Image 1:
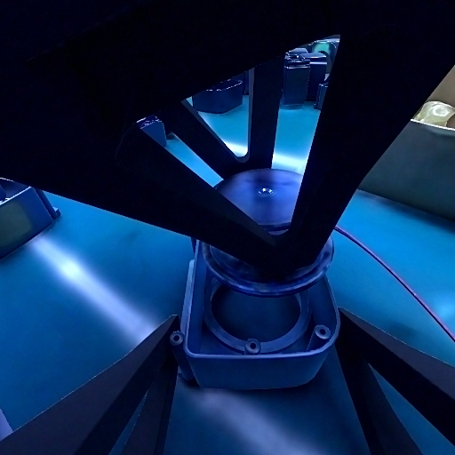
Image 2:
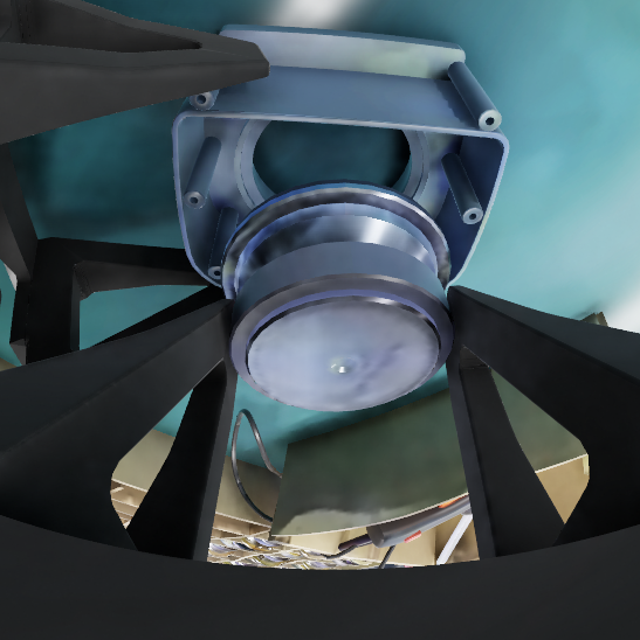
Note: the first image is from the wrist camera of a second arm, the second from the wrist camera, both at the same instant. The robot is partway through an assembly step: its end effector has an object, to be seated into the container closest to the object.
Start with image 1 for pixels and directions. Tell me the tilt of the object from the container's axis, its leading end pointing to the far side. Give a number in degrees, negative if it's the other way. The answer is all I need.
-1

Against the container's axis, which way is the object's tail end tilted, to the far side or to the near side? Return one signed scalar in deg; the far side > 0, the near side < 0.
1

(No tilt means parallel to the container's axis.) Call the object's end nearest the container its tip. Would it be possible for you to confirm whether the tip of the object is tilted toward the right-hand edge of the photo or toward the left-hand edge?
It is tilted toward the right-hand edge.

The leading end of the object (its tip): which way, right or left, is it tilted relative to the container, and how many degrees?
Right, 3°

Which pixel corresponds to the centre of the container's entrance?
[257, 268]

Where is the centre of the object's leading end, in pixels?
[265, 245]

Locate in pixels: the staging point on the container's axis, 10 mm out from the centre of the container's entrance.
[258, 253]

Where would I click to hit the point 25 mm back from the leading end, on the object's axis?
[265, 194]

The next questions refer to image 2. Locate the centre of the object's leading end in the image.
[335, 273]

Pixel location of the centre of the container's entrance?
[335, 223]

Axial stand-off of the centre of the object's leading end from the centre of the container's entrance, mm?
14.4 mm

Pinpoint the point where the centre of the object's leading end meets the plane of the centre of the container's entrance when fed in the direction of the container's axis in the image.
[333, 232]

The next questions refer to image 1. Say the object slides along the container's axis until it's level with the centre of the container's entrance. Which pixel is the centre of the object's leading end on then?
[263, 267]

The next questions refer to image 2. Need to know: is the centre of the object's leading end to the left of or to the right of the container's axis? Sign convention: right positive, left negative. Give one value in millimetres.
-0.4
